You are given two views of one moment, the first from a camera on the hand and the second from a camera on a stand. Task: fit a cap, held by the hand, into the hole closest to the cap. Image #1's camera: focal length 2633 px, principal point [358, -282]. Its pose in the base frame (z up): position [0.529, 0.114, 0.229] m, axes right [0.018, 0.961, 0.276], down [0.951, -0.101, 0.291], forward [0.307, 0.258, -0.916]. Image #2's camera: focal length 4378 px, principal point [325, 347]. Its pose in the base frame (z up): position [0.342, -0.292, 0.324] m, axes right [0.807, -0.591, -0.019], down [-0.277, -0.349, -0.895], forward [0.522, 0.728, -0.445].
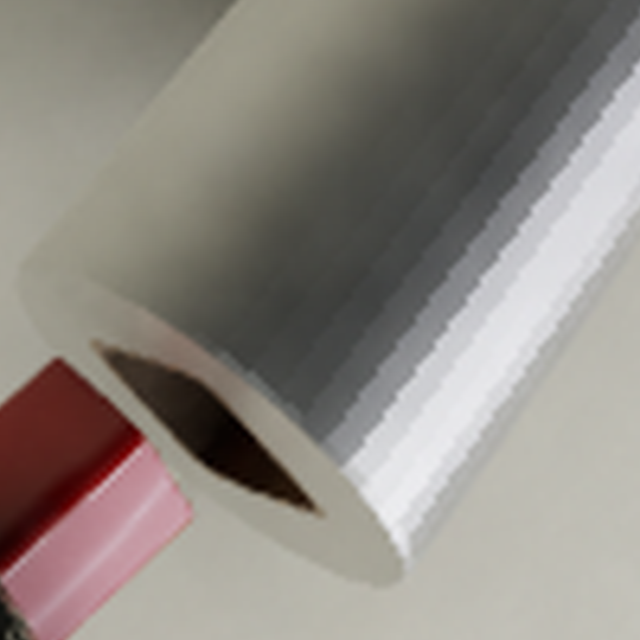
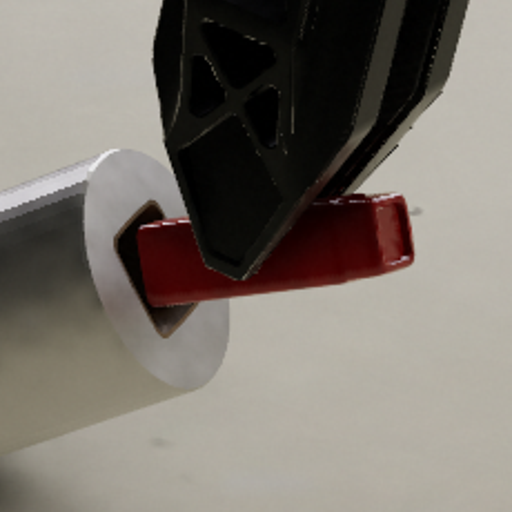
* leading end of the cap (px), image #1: [126, 434]
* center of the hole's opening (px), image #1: [205, 428]
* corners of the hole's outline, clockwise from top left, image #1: [85, 340], [203, 379], [328, 519], [206, 472]
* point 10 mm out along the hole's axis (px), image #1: [113, 548]
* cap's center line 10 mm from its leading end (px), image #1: [9, 542]
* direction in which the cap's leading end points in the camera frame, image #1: [0.72, -0.60, 0.35]
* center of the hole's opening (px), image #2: [158, 268]
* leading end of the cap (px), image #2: [163, 262]
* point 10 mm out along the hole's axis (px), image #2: [220, 246]
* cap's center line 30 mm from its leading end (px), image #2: [360, 237]
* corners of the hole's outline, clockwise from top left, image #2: [154, 198], [203, 293], [162, 339], [112, 242]
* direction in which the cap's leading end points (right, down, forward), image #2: [-0.85, 0.10, 0.51]
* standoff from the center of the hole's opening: 4.8 mm
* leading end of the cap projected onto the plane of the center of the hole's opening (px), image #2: [133, 273]
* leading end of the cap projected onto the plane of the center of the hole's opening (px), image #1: [170, 376]
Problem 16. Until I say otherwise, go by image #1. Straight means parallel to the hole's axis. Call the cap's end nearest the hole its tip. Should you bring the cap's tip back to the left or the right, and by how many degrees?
The left, 10°
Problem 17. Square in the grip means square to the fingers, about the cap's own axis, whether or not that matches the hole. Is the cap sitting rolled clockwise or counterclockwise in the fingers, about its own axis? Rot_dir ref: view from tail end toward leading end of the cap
clockwise
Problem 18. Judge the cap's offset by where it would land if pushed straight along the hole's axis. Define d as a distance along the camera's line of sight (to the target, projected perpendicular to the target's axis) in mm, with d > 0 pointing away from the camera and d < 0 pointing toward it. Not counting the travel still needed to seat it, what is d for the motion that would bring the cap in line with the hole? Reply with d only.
5.2
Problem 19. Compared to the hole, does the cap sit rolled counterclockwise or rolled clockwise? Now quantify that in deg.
clockwise, 17 degrees
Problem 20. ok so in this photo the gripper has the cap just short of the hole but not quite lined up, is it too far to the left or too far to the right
too far to the left
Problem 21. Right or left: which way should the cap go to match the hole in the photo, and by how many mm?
Right, 3.9 mm
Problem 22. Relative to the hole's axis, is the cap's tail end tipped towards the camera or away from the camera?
away
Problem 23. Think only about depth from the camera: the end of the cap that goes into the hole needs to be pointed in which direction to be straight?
Away from the camera
